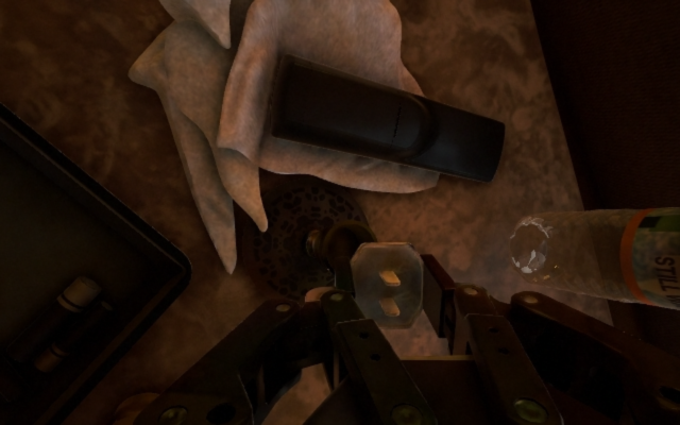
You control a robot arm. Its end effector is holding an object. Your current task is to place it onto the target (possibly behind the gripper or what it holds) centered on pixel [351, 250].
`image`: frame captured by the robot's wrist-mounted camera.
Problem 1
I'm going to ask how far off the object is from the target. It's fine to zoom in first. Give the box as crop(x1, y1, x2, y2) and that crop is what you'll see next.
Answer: crop(230, 195, 460, 425)
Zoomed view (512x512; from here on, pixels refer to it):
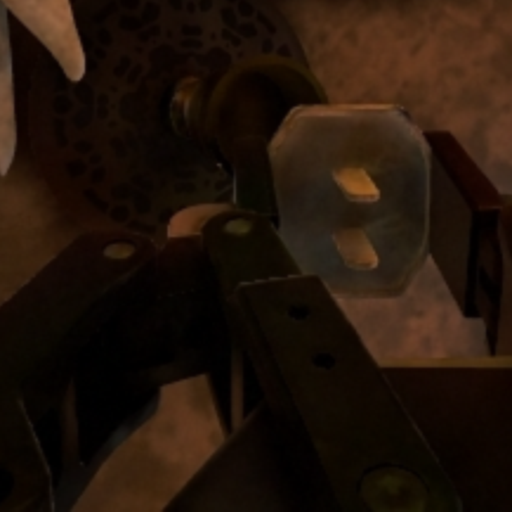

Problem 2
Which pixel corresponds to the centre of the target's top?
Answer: [270, 121]

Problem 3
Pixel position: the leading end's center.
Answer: [345, 199]

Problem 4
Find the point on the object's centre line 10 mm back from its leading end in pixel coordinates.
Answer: [355, 216]

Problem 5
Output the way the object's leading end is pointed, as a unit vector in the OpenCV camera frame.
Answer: [-0.05, -0.11, 0.99]

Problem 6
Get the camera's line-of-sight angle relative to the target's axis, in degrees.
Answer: 20

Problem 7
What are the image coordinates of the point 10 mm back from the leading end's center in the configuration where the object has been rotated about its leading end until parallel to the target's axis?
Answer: [368, 207]

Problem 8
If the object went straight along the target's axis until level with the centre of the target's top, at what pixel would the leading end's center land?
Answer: [315, 189]

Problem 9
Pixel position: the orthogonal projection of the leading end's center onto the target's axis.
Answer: [297, 125]

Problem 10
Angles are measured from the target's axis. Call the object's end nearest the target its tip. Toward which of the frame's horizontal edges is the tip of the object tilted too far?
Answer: Toward the top edge

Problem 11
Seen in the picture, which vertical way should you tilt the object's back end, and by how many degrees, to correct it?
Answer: Up, 13°

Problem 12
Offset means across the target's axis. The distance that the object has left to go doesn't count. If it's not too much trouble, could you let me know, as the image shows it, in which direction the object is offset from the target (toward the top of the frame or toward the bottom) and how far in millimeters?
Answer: Toward the bottom of the frame, 12.0 mm

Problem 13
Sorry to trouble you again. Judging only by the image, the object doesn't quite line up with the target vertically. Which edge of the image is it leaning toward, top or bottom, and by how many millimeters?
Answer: Bottom, 12.0 mm

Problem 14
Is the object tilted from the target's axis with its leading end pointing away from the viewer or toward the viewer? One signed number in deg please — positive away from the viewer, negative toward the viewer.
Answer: 13

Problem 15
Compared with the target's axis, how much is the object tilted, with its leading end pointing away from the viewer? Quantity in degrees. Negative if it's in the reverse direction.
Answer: 13

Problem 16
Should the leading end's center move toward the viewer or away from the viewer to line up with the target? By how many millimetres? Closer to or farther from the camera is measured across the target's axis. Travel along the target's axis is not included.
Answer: 14.3 mm toward

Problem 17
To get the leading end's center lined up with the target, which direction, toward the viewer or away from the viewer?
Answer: Toward
